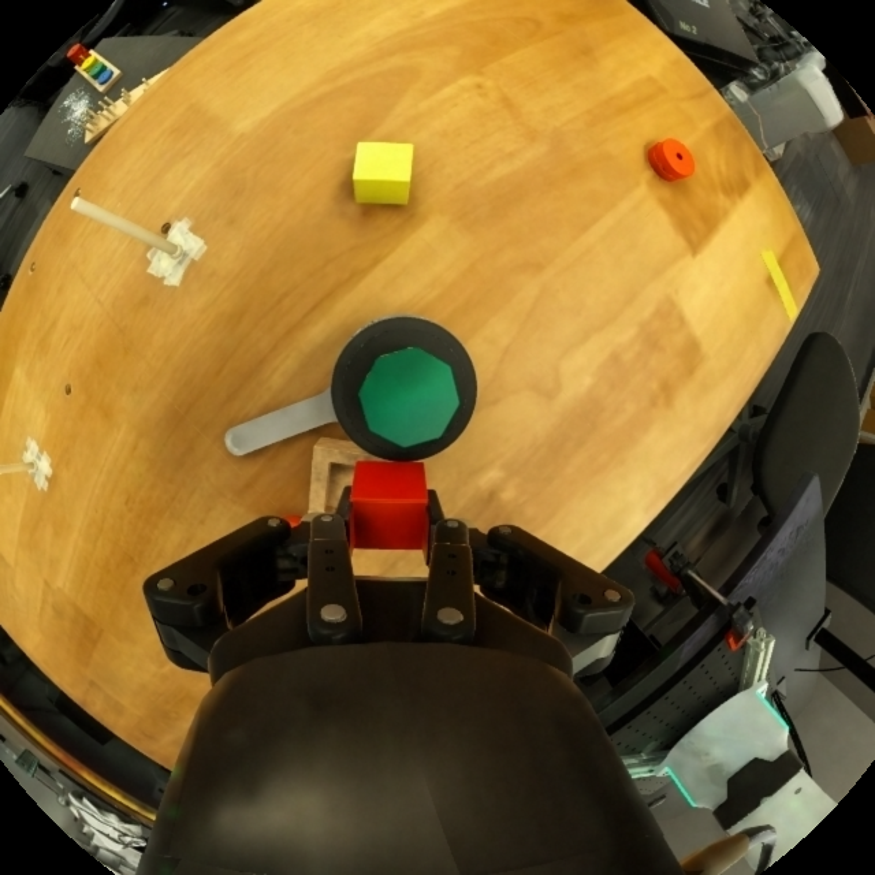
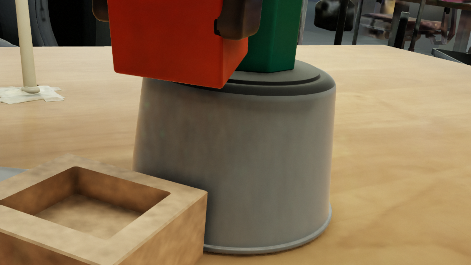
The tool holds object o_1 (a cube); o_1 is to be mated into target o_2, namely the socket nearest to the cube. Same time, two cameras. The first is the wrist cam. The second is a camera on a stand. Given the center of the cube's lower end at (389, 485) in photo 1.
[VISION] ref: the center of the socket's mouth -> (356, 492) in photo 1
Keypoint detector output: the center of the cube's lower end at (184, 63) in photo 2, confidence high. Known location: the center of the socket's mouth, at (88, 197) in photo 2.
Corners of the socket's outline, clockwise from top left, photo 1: (328, 461), (391, 471), (383, 521), (323, 512)
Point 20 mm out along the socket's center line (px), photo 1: (353, 505)
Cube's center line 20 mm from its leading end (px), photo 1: (389, 508)
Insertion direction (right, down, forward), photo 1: [-0.12, -0.23, 0.97]
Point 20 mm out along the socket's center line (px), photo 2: (88, 135)
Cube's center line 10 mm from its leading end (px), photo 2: (183, 32)
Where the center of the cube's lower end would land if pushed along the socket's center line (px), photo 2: (177, 185)
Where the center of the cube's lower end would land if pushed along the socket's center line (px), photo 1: (390, 461)
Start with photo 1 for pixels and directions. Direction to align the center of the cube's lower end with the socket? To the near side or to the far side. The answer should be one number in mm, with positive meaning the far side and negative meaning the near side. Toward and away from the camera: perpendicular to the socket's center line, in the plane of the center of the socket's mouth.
+23.1
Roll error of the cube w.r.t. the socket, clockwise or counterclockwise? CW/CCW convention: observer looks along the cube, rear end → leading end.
Counterclockwise
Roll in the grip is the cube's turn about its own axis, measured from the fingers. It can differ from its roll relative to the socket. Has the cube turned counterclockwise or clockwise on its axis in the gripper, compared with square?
Counterclockwise
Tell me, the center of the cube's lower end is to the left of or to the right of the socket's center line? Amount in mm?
17.6 mm right
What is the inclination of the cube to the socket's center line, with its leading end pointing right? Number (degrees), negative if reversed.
-2
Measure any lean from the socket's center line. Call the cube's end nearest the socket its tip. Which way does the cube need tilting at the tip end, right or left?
Right
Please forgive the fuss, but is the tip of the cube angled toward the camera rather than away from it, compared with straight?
Yes
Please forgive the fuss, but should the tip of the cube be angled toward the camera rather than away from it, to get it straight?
No
